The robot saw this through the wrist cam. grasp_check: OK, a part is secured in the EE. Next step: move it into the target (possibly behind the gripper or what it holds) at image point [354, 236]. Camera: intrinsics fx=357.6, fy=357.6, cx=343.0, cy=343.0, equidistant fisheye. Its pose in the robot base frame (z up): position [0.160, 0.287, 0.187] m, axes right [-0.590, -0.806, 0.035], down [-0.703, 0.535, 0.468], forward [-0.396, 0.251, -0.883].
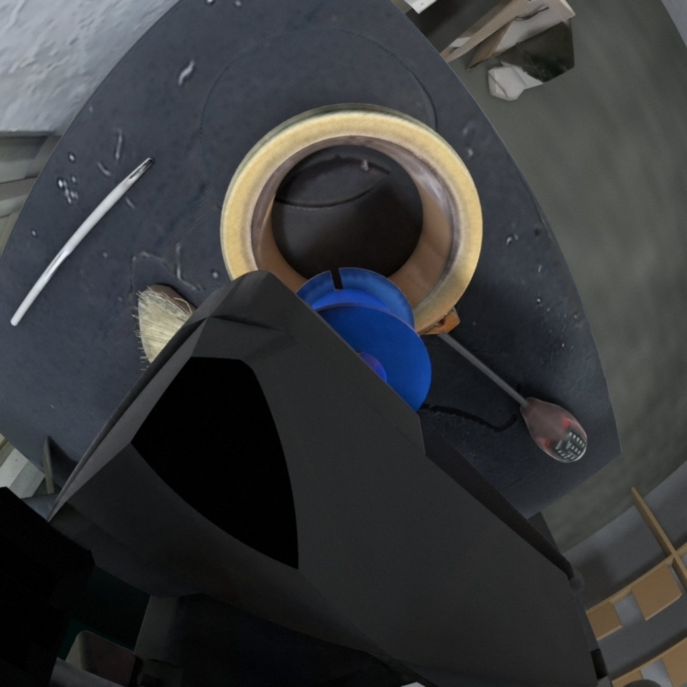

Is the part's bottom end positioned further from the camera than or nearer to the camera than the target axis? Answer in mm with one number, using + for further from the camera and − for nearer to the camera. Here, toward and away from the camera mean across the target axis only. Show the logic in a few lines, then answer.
Leading end at (349, 329), target at (354, 236)
Gap along the axis ≈ 12.1 mm
Pushed straight in, it lands at (347, 317)
Its miss has a component of 78.7 px further from the camera
Scale that way ≈ 2.38 px/mm
Offset = 78.7 / 2.38 = 33.1 mm
Answer: 33.1
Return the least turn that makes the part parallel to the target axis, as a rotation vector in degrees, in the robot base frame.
[3, 0, 0]
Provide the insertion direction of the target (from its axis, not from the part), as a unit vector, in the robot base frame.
[0.00, 0.00, -1.00]
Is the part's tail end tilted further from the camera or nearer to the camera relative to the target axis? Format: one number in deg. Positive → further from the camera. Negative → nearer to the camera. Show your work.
If it were straight, the part would be seen about 26° from end-on
It's seen about 28° from end-on
Its tail end leans 28 - 26 = 2° further from the camera, so its leading end points nearer to the camera
Answer: 2
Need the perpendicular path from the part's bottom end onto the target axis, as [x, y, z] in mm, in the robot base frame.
[26.1, -21.9, 0.0]
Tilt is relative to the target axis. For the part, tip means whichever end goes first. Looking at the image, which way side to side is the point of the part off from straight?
Right
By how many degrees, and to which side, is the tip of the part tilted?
3° to the right
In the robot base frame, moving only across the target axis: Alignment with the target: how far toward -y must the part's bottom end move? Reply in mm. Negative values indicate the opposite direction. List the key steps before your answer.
Move to the right ≈ 8.3 mm, along [-0.44, -0.90, 0.00]
Move further from the camera ≈ -33.1 mm, along [-0.90, 0.44, 0.00]
y: 8.3 × -0.9 + -33.1 × 0.44 = -22.0 mm
Answer: 22.0
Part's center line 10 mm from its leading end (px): (349, 342)
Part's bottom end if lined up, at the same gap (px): (356, 242)
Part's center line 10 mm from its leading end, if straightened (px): (350, 341)
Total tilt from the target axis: 3 degrees
